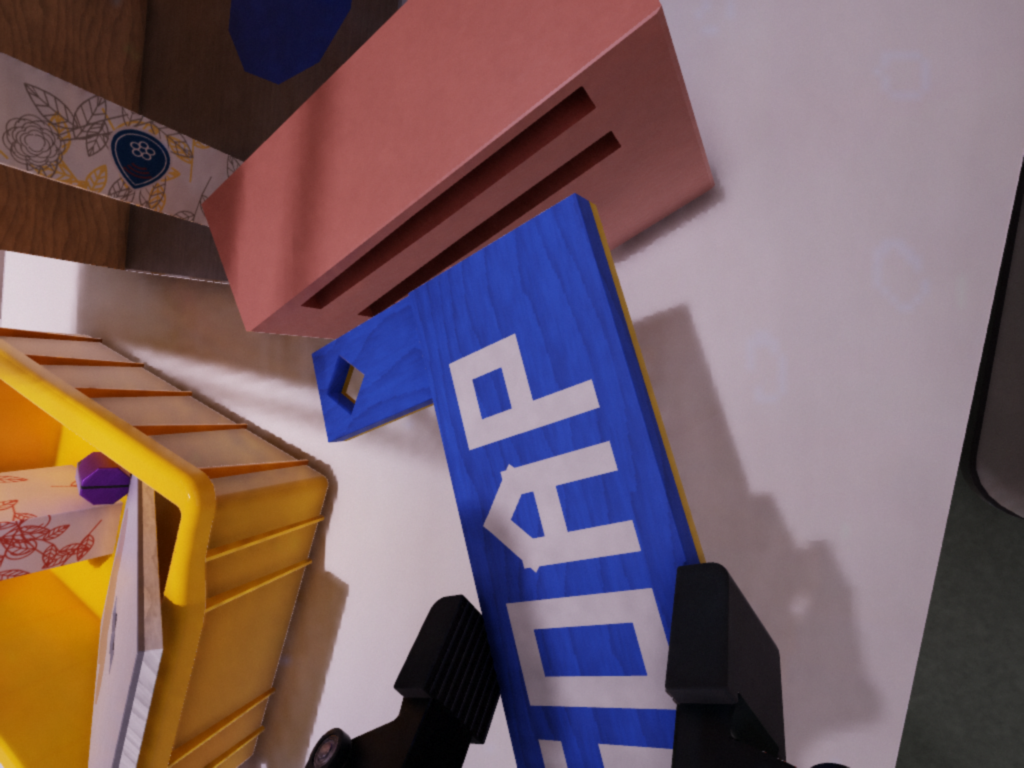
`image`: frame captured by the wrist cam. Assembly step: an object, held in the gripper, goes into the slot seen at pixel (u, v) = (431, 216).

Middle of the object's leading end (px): [427, 291]
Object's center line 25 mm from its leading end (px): [453, 398]
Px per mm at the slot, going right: 4.3
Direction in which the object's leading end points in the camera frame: [-0.25, -0.95, 0.18]
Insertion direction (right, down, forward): [-0.40, -0.90, 0.19]
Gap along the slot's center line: 17 mm
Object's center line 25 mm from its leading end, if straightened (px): [471, 391]
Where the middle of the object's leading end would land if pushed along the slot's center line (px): [400, 227]
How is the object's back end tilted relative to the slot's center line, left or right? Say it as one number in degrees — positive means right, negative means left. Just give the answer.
-10
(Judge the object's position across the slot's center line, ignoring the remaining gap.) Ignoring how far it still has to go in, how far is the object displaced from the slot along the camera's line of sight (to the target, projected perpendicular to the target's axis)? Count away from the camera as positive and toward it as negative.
-1 mm
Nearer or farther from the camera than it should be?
nearer
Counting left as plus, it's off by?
8 mm
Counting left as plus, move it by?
-8 mm
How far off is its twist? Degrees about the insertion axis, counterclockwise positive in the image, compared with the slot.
+9
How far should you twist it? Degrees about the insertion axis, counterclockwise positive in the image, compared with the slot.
-9
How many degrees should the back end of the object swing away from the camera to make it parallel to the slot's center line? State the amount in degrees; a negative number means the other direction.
0
